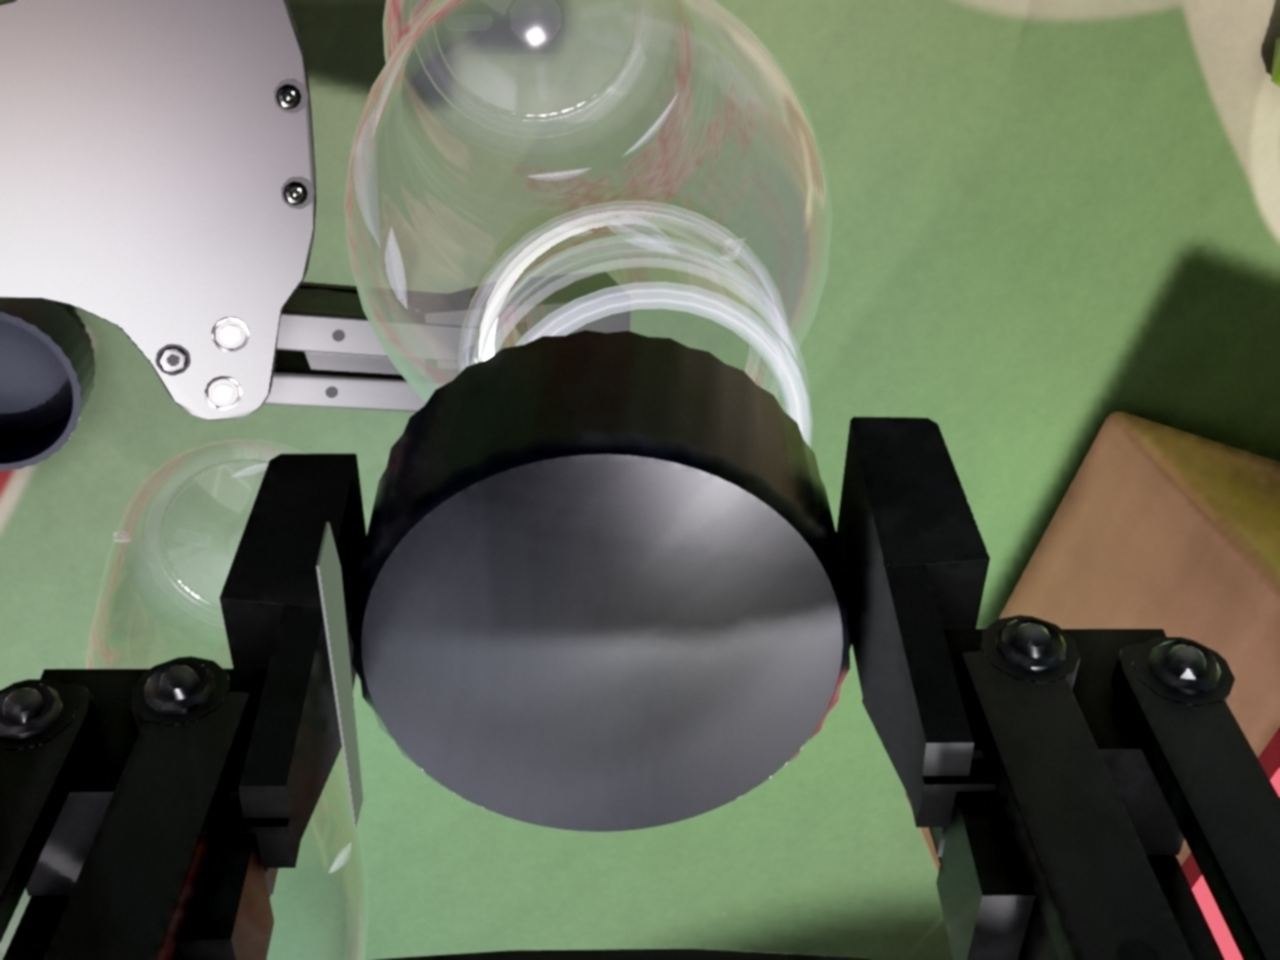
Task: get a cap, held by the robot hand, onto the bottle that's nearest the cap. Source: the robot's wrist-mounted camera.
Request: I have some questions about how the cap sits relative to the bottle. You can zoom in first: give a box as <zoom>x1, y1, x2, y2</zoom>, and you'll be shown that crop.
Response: <zoom>240, 20, 980, 760</zoom>
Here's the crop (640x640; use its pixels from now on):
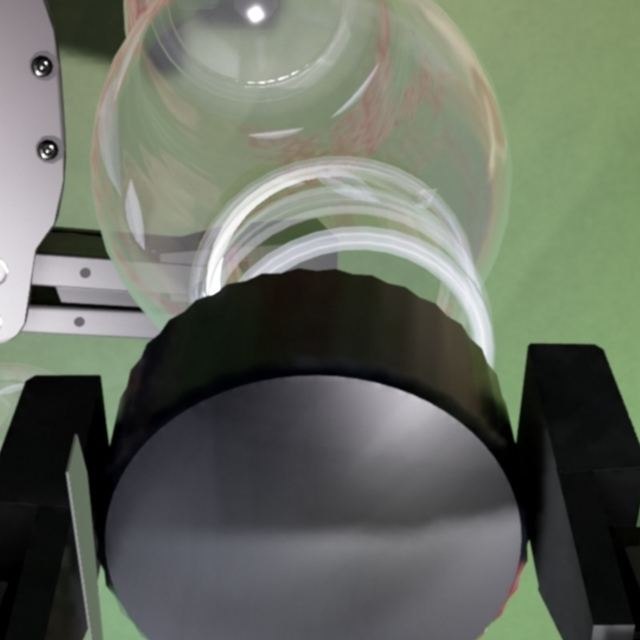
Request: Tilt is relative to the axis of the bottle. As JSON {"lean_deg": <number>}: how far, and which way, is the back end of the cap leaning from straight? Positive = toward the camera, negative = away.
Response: {"lean_deg": -3}
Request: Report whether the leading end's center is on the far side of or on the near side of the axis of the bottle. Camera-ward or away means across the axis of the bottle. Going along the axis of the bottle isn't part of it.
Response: near side
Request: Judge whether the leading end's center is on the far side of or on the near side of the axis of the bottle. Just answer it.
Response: near side
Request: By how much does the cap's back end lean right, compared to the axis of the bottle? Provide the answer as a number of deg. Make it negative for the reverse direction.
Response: -6
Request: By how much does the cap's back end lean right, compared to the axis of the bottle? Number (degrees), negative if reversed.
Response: -6
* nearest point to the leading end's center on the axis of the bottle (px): (374, 439)
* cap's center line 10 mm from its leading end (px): (313, 501)
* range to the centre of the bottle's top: 15.0 cm
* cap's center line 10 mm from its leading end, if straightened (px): (323, 495)
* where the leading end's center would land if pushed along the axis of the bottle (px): (298, 371)
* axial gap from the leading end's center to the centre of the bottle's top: 16 mm
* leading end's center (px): (313, 443)
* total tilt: 7 deg
